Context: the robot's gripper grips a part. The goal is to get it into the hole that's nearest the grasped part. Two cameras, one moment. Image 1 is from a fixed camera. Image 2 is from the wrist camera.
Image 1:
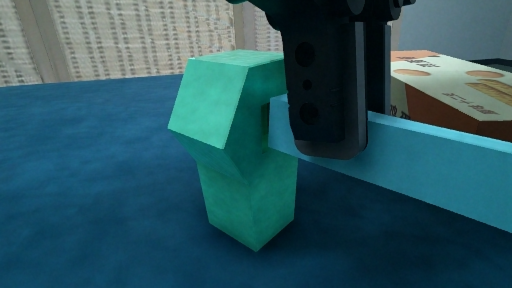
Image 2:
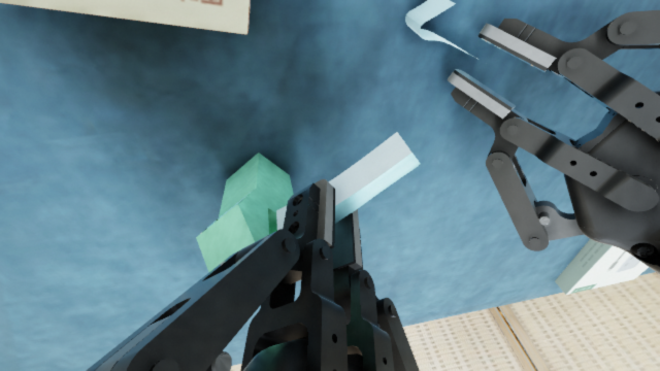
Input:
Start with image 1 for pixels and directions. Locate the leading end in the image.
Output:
[282, 118]
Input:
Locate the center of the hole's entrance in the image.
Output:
[275, 124]
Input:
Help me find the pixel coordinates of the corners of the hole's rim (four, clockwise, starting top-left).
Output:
[260, 105], [288, 94], [288, 139], [262, 154]
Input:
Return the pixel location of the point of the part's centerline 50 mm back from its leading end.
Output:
[420, 157]
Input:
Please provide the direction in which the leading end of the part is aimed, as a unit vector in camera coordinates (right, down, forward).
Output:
[-0.74, -0.28, 0.61]
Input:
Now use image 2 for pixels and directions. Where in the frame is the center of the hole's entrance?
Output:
[280, 228]
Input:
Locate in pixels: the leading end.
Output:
[287, 230]
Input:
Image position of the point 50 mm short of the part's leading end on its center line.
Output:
[361, 177]
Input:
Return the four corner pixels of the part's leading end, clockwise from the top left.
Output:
[276, 210], [296, 224], [299, 250], [277, 236]
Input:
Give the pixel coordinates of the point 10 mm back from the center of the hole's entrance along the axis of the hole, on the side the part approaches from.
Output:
[293, 218]
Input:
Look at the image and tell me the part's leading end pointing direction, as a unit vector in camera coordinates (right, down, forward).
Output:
[-0.77, 0.57, 0.29]
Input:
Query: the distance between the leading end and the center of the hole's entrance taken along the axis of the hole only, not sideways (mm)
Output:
4.2 mm
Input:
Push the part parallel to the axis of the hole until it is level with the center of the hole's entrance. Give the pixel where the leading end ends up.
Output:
[282, 234]
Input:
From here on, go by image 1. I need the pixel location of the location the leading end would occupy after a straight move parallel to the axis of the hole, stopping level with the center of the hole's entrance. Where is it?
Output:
[273, 116]
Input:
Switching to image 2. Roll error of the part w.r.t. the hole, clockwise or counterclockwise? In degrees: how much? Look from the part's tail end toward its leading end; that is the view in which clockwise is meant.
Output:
Clockwise, 4 degrees
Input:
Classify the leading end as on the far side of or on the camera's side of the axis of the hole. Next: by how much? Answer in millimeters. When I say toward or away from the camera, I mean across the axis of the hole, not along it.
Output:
Camera's side, 2.0 mm
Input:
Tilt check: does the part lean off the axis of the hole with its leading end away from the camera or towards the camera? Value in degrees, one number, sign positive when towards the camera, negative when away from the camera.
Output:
2
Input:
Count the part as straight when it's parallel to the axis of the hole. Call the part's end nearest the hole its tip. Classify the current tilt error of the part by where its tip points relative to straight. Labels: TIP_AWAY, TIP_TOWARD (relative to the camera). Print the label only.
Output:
TIP_TOWARD
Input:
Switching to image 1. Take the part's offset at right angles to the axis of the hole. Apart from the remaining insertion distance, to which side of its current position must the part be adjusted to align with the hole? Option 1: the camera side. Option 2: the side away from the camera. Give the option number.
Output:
2
